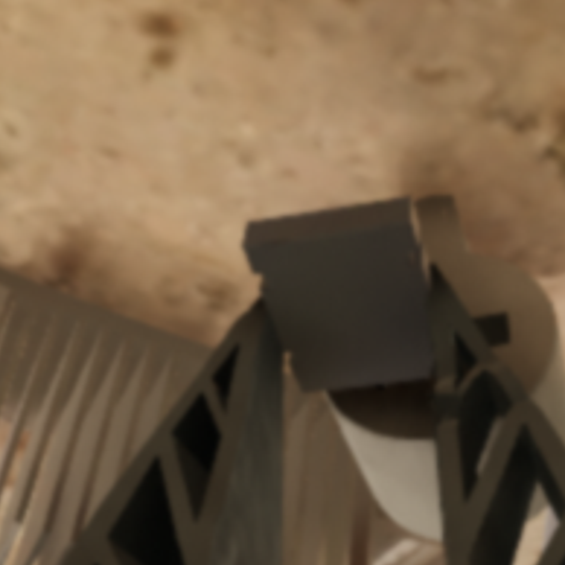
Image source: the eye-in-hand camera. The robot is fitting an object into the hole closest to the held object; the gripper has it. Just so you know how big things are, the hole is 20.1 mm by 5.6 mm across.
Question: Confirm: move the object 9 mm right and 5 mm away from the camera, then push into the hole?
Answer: Not yet. Swing the object's rear end 3° left and 5° toward the camera, pivoting on its leading end. Then make that move, and slide it straight in.
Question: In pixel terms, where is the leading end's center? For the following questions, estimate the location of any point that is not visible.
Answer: (379, 387)
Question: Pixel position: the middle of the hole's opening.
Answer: (435, 339)
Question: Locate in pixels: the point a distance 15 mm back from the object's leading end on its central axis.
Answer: (353, 306)
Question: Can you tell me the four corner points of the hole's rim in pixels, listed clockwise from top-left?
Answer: (363, 334), (507, 311), (510, 343), (362, 366)
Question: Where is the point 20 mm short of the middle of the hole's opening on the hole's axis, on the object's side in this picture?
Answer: (401, 237)
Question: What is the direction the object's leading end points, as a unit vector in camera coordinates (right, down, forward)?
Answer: [0.26, 0.86, 0.43]
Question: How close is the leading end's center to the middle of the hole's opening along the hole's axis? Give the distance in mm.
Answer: 0 mm
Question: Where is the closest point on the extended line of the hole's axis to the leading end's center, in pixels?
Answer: (434, 337)
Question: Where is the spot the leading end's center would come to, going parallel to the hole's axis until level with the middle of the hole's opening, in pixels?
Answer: (380, 389)
